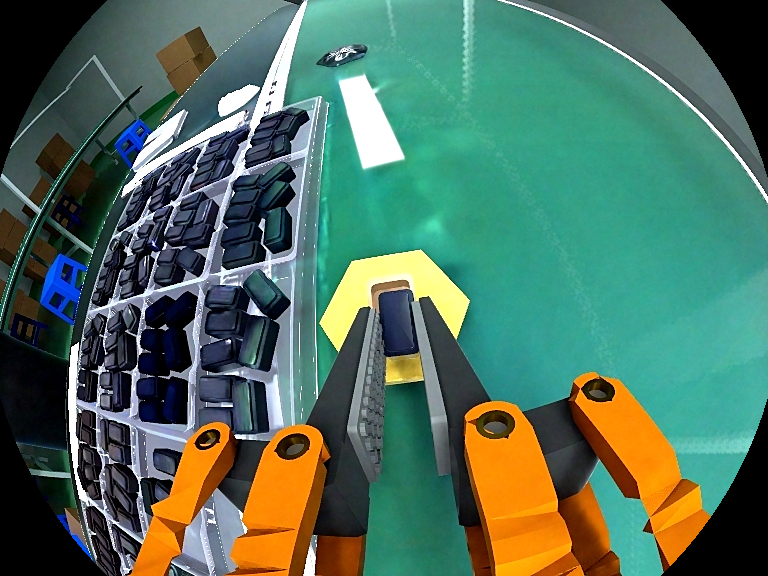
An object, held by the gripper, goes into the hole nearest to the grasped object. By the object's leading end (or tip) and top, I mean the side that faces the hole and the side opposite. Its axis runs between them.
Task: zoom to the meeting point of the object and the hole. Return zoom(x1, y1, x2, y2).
zoom(320, 220, 500, 400)
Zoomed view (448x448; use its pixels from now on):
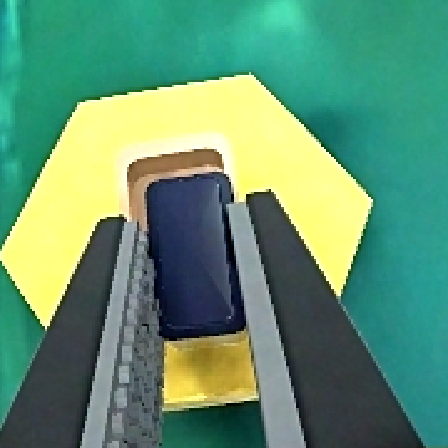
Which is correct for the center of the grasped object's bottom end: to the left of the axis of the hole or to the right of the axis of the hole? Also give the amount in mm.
1.0 mm right
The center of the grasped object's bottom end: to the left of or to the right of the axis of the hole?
Right
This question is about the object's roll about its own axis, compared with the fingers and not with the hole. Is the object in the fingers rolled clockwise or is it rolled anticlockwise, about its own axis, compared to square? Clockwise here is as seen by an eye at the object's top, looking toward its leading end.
Clockwise
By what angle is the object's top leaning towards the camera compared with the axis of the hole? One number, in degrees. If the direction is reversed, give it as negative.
0
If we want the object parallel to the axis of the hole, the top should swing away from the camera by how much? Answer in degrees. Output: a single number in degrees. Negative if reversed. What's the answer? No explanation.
0
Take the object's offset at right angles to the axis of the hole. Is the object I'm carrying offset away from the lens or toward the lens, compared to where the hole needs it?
It's offset toward the lens.
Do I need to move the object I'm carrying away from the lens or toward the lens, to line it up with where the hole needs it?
I need to move it away from the lens.
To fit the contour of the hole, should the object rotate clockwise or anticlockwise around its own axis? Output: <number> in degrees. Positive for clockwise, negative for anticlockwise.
-1
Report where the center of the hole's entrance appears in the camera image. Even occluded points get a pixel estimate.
[182, 229]
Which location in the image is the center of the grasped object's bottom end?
[201, 271]
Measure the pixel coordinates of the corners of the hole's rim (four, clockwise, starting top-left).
[125, 160], [220, 145], [245, 305], [140, 320]
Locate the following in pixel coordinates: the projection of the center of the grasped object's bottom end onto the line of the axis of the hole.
[181, 227]
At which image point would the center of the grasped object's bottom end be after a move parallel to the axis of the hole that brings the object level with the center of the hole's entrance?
[202, 273]
